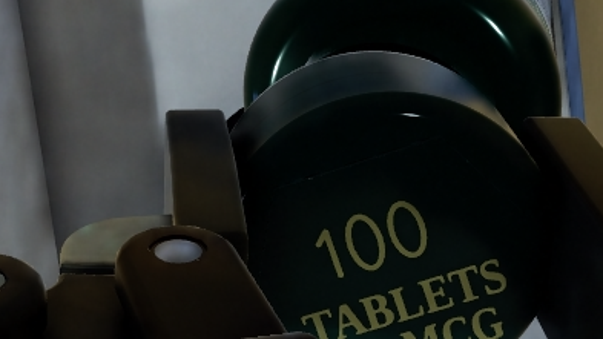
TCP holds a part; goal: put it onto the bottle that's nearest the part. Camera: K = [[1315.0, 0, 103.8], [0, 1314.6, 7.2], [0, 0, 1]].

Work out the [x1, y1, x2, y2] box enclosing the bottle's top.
[274, 41, 494, 249]
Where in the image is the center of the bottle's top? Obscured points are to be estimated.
[381, 147]
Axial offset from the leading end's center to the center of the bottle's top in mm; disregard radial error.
20.0 mm
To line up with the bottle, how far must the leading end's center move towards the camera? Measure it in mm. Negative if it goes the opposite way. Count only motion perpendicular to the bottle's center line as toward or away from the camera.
+0.2
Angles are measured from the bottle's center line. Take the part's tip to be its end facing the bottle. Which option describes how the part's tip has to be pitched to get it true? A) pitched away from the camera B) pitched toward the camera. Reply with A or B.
A
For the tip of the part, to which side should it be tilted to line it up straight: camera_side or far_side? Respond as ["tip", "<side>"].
["tip", "far_side"]
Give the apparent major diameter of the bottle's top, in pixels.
221
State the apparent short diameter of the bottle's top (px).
205
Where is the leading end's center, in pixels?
[366, 193]
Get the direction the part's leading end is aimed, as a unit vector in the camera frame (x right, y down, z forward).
[0.04, -0.29, 0.96]
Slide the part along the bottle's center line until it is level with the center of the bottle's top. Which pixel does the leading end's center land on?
[380, 147]
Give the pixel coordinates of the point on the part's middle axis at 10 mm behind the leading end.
[378, 227]
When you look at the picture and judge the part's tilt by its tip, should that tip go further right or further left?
The tip should go further right.
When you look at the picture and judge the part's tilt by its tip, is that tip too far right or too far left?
The tip is too far left.
